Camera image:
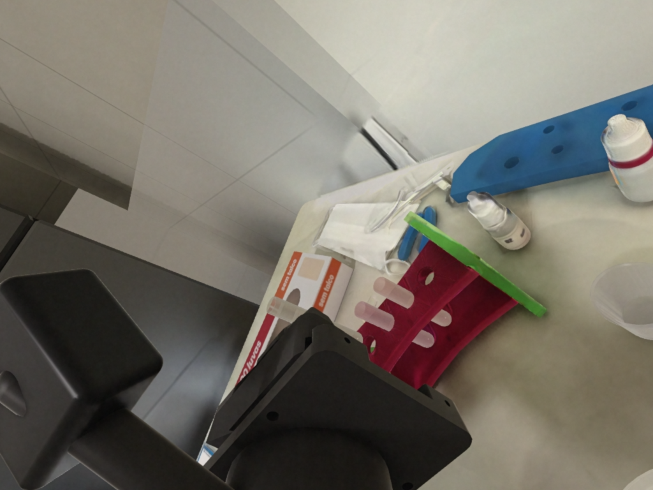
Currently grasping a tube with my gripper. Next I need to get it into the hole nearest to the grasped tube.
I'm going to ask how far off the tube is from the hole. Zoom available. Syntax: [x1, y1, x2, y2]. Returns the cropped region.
[310, 290, 410, 390]
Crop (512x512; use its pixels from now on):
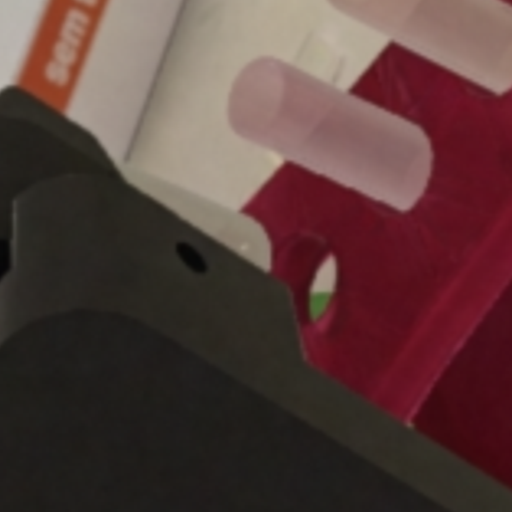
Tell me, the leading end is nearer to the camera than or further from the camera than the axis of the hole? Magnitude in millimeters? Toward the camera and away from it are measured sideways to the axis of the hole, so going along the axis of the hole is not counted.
5.7 mm further
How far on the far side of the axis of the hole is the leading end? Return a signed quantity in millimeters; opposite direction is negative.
5.7
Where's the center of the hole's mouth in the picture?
(297, 278)
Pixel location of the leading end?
(259, 265)
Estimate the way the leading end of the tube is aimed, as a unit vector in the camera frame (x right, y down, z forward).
[0.76, 0.44, 0.48]
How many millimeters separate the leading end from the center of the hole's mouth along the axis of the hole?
2.4 mm
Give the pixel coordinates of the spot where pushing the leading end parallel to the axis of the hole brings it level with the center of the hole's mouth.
(270, 269)
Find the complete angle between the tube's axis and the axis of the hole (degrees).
1
